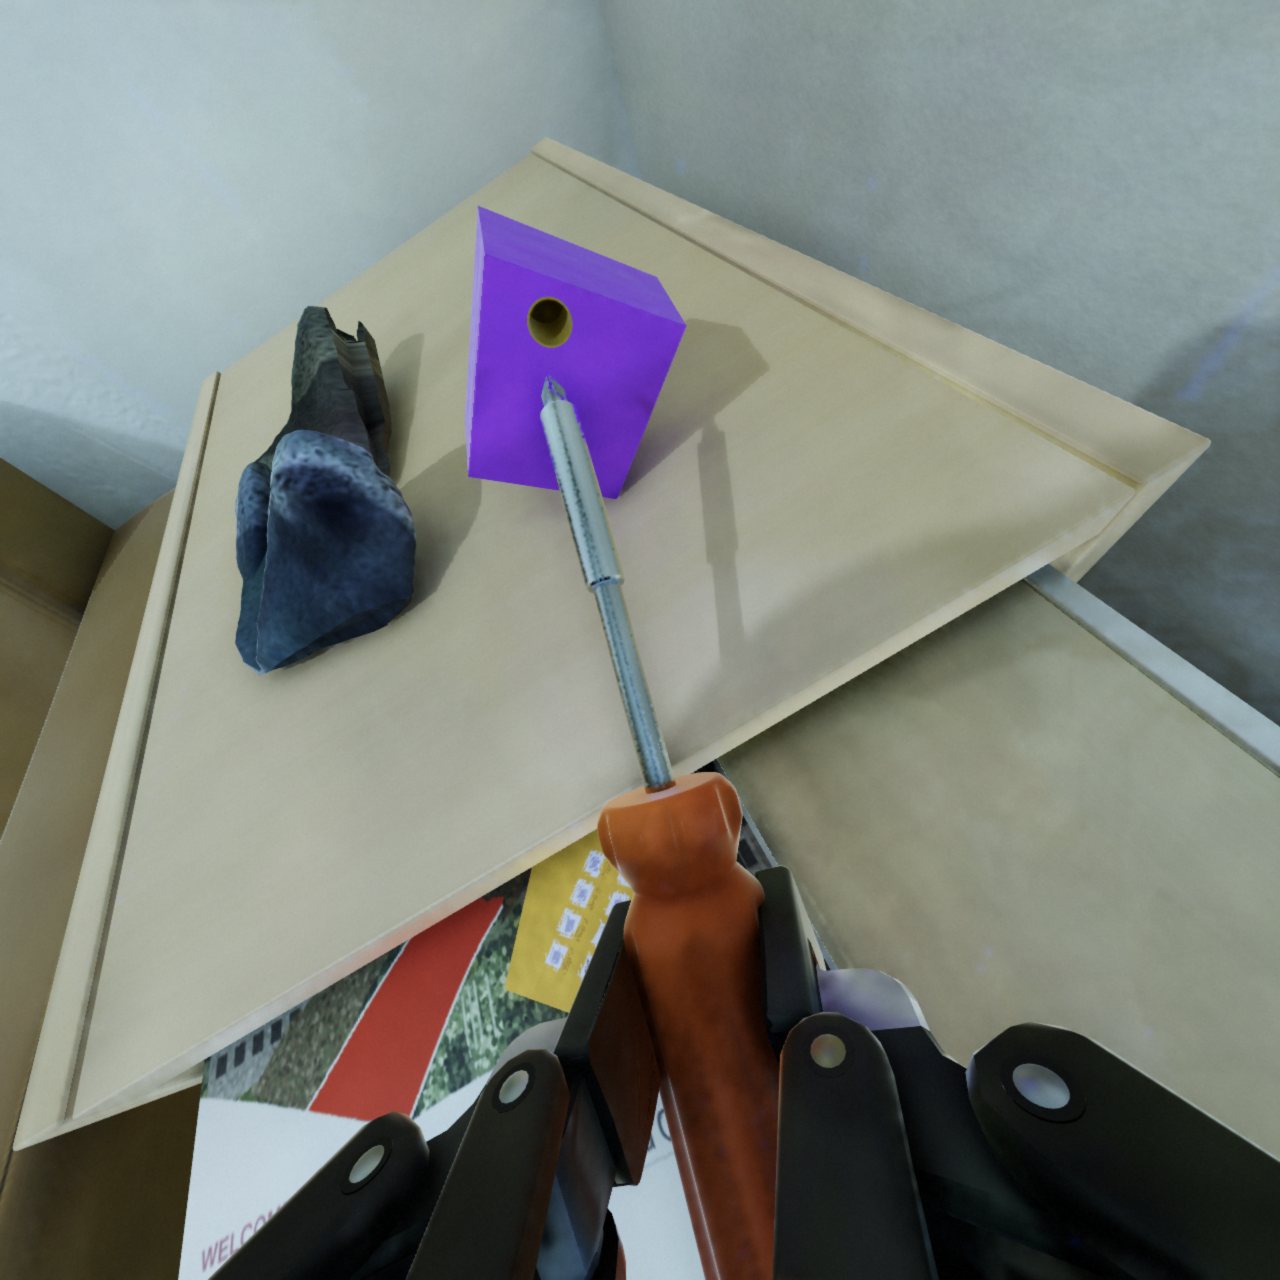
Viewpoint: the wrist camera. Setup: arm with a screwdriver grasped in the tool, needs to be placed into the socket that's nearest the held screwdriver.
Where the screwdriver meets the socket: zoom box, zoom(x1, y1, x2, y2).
zoom(380, 210, 660, 490)
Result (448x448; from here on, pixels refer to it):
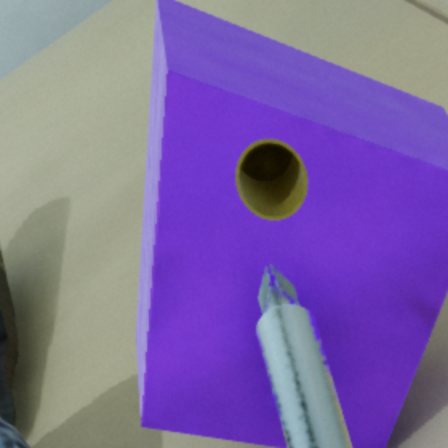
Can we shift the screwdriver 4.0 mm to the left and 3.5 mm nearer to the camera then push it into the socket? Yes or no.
No. That move goes the wrong way. Swing the screwdriver's rear end 19° nearer to the camera, pivoting on its leading end. Move the screwdriver 4.0 mm to the right and 3.5 mm nearer to the camera. Then slide it straight in.
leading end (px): [268, 265]
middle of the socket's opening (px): [272, 181]
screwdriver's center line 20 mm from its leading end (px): [298, 374]
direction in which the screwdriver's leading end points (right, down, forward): [-0.27, -0.94, 0.19]
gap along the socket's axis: 18.3 mm
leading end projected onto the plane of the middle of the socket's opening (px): [255, 209]
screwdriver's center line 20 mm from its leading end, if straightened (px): [286, 339]
